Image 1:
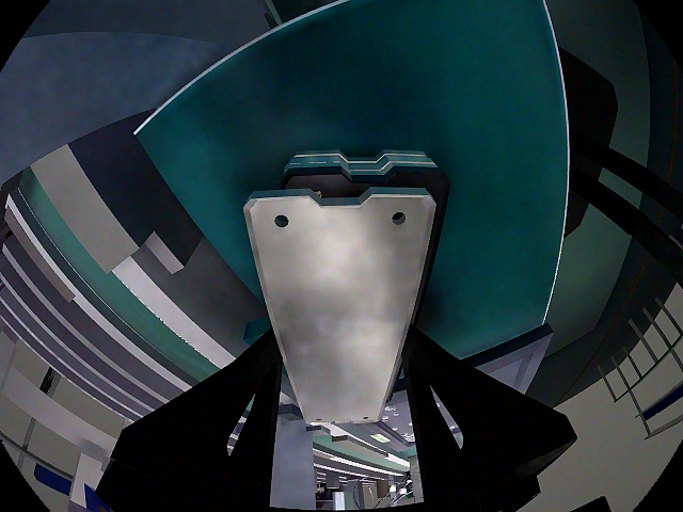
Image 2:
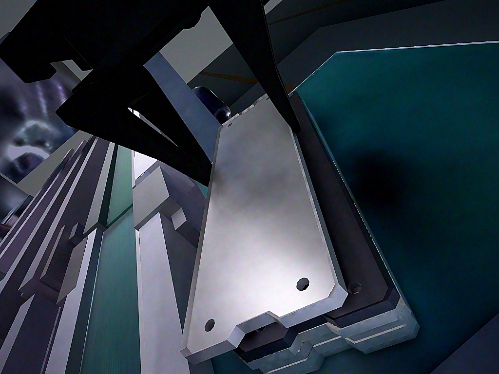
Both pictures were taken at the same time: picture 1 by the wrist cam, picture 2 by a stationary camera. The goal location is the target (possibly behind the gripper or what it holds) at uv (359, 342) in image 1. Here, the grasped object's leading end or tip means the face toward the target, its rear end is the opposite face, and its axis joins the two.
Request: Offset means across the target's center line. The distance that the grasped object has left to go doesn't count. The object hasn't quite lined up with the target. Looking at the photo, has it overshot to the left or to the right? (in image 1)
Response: It has overshot to the left.
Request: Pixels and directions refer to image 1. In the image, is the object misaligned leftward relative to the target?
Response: Yes
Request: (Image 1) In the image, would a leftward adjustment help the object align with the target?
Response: No
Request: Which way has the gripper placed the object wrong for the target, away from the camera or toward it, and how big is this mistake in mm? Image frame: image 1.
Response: Away from the camera, 1.9 mm.
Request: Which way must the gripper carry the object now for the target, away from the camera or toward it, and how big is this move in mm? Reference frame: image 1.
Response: Toward the camera, 1.9 mm.
